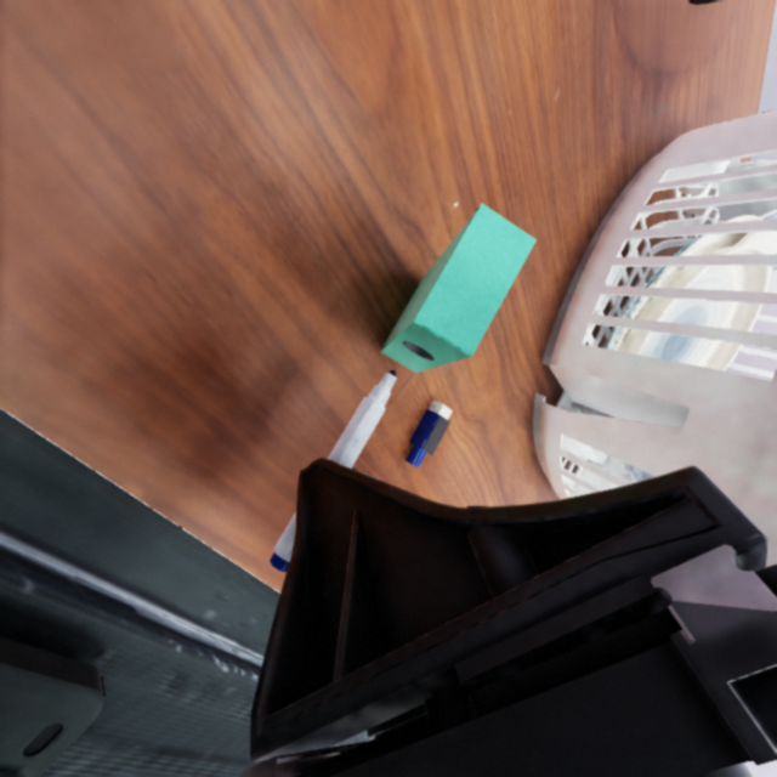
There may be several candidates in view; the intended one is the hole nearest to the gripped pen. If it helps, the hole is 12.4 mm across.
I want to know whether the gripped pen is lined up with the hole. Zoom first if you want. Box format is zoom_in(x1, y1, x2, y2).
zoom_in(320, 320, 480, 480)
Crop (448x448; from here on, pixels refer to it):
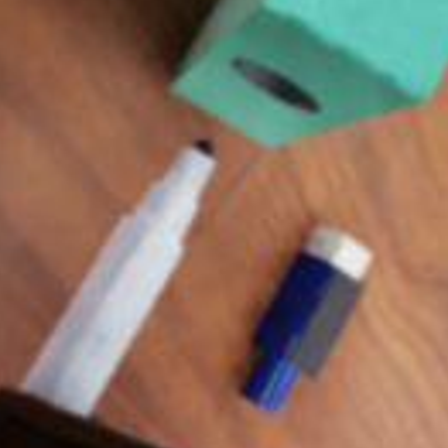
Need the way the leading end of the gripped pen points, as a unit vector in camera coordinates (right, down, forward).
[0.50, -0.85, 0.16]
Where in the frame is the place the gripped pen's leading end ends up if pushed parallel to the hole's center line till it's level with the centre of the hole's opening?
(245, 76)
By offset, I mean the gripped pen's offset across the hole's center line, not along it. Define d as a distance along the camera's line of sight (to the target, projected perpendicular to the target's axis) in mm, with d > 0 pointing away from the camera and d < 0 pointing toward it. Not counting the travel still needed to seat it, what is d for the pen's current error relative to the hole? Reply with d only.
4.4
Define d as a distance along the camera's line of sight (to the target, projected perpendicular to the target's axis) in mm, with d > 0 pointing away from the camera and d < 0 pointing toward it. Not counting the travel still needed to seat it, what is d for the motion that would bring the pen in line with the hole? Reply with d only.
-4.4
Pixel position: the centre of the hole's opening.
(276, 86)
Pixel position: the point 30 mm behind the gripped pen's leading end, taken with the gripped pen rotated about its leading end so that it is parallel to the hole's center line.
(101, 326)
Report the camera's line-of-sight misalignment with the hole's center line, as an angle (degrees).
77.6 degrees
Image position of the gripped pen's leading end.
(207, 141)
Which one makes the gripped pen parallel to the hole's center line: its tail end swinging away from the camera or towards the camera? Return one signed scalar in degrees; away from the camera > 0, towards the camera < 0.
3.9
